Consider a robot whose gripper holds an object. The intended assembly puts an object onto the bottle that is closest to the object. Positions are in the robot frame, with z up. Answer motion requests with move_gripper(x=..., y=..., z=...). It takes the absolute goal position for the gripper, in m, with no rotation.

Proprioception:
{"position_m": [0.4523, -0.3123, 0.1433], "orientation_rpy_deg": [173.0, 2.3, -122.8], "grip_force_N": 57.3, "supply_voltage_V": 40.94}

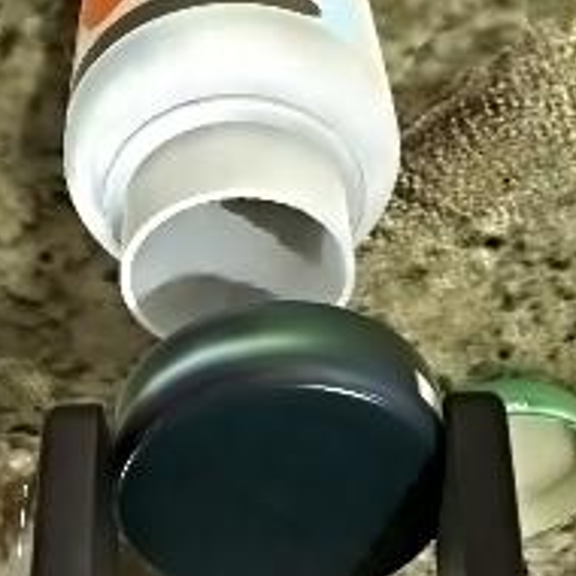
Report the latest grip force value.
57.3 N

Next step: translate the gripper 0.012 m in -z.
move_gripper(x=0.4523, y=-0.3123, z=0.1313)

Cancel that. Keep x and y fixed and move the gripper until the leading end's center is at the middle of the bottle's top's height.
move_gripper(x=0.4523, y=-0.3123, z=0.1209)
